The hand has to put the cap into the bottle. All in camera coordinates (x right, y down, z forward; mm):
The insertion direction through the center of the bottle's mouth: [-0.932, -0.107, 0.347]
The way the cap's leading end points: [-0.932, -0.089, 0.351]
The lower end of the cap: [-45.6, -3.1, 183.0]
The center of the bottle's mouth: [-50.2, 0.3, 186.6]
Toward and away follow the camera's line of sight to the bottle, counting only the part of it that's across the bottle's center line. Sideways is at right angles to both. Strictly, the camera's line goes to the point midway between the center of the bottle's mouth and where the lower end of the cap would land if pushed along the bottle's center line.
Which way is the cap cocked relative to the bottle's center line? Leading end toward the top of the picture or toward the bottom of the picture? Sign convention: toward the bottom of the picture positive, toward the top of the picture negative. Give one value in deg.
1
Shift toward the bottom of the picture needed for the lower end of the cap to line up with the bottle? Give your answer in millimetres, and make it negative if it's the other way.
3.9
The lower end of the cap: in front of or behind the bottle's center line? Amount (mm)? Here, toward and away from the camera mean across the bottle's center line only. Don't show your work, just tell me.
in front, 2.0 mm
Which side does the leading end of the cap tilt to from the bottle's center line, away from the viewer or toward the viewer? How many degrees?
0°
